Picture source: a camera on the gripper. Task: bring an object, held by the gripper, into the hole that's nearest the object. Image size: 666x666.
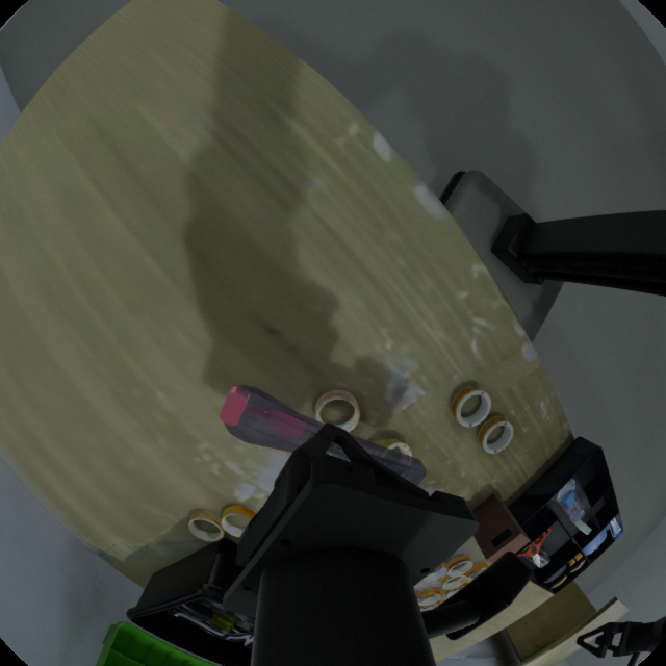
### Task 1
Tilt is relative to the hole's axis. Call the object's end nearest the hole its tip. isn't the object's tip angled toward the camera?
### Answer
yes
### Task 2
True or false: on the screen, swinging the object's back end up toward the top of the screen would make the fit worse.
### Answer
False
